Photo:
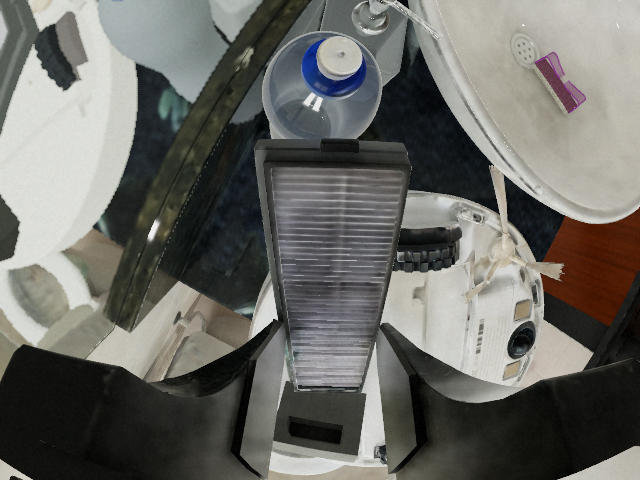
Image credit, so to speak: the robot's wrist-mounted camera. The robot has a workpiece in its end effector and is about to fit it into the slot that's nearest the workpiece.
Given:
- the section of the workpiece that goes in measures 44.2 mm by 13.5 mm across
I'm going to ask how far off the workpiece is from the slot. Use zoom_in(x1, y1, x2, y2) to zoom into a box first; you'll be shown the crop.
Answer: zoom_in(120, 140, 460, 480)
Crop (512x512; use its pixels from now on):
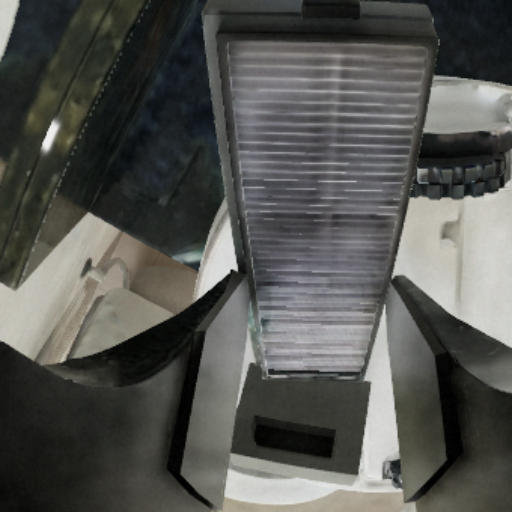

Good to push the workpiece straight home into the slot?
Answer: No. Roll the workpiece 8.6 degrees clockwise, as seen from its rear end. Move the workpiece 9.8 mm left and 2.3 mm towards the camera. Then slide it straight in.
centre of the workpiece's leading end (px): (308, 368)
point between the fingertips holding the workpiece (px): (315, 271)
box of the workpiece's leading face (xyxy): [255, 351, 363, 383]
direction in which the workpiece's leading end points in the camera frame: [0.00, 0.76, 0.65]

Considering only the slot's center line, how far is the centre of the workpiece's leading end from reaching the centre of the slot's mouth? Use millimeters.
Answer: Unclear at this size: probably 76 to 108 mm. A closer look would settle it.
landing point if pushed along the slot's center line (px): (308, 432)
